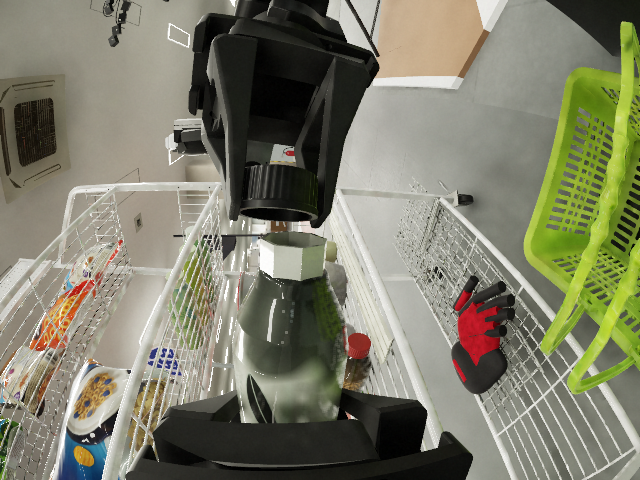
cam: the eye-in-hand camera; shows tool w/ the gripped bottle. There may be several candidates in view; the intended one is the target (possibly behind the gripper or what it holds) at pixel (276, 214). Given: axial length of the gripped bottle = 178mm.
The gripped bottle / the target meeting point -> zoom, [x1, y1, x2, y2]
[140, 110, 510, 480]
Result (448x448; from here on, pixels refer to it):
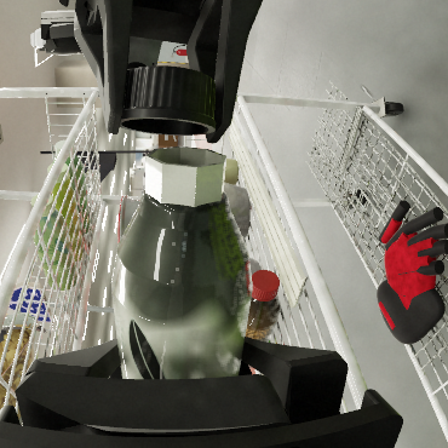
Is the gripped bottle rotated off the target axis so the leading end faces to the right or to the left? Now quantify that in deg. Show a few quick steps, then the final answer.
Leading end at (187, 155)
50 mm back along its center line: (182, 283)
If it were straight, that would be at (182, 305)
The difference has a component of 1.1 px to the right
At about 2.81 px/mm, that's 1.1 / 2.81 = 0.4 mm
Its back end leans asin(0.4 / 50) = 0° that way
Final answer: 0°
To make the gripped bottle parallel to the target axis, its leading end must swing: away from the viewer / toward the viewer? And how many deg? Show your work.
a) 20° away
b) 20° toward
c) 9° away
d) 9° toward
If it were straight, the gripped bottle would be seen about 85° from end-on
It's seen about 105° from end-on
Its back end leans 105 - 85 = 20° away from the viewer, so its leading end points toward the viewer
Final answer: a
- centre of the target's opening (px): (165, 127)
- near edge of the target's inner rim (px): (163, 118)
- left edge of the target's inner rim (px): (121, 124)
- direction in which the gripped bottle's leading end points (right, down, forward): [0.07, -0.97, -0.25]
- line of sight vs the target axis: 80°
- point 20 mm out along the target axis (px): (161, 189)
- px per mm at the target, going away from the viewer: 0.5
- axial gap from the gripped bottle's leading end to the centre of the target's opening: 8.5 mm
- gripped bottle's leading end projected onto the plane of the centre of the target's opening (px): (188, 129)
